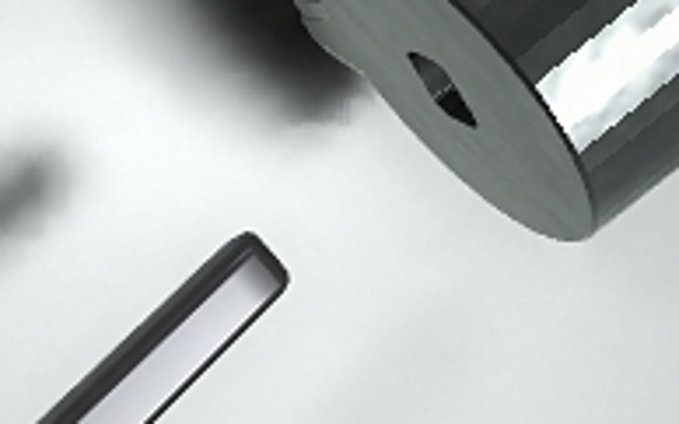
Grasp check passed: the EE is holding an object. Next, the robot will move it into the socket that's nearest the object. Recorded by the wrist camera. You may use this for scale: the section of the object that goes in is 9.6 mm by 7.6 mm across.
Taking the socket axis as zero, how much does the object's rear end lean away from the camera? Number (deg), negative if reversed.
-9
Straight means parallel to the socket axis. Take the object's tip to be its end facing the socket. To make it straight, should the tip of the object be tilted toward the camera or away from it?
The tip should be tilted 9° toward the camera.
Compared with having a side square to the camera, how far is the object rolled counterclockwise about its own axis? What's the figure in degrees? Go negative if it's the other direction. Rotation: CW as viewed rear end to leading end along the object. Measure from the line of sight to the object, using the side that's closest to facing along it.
-20
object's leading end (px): (270, 252)
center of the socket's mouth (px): (441, 89)
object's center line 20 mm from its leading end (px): (160, 358)
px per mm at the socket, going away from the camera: 2.3
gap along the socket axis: 28.8 mm
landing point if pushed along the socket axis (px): (449, 105)
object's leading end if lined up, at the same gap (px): (261, 237)
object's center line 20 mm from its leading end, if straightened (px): (149, 350)
